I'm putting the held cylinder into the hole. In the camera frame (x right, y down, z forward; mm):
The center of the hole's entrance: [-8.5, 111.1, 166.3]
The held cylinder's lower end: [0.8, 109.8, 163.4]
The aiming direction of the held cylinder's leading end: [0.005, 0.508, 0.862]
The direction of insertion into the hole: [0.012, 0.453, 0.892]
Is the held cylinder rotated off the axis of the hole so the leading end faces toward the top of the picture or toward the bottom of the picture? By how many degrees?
4° down
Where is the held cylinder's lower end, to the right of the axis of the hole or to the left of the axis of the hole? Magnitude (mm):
9.3 mm right
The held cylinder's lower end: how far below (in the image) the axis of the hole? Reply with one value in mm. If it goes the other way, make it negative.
0.1
